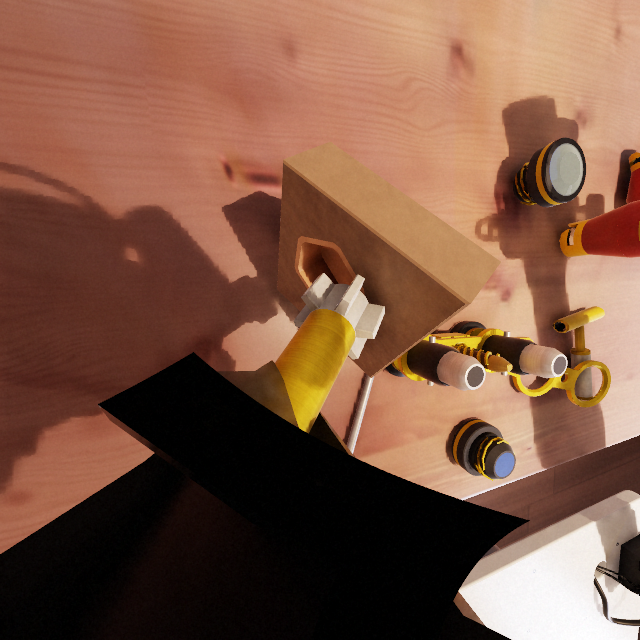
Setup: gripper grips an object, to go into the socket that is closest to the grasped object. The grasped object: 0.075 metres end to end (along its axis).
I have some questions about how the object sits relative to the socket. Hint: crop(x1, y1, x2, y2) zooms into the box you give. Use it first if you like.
crop(180, 160, 490, 470)
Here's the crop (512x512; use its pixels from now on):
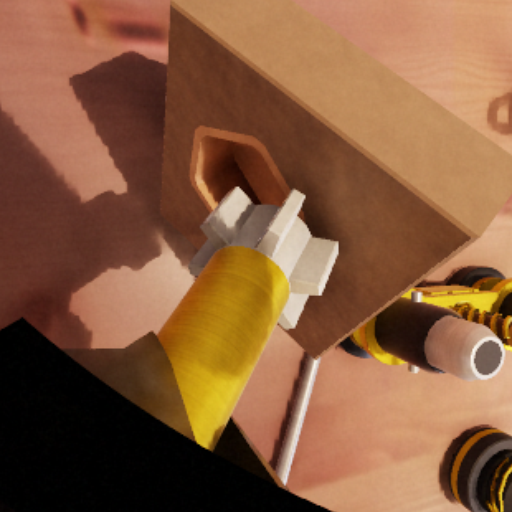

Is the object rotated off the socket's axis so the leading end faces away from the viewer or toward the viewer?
away

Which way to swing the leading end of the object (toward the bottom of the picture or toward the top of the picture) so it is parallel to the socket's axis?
down

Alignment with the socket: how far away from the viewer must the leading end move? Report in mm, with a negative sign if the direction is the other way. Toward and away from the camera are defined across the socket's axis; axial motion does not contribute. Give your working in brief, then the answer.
Leading end at (274, 237), socket at (240, 197)
Gap along the axis ≈ 7.6 mm
Pushed straight in, it lands at (292, 221)
Its miss has a component of 24.7 px toward the viewer
Scale that way ≈ 2.07 px/mm
Offset = 24.7 / 2.07 = 11.9 mm
So: 11.9

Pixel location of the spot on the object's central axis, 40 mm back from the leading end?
(204, 353)

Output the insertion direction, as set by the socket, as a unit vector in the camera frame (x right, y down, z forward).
[0.68, -0.58, 0.45]

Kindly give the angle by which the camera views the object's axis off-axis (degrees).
42°
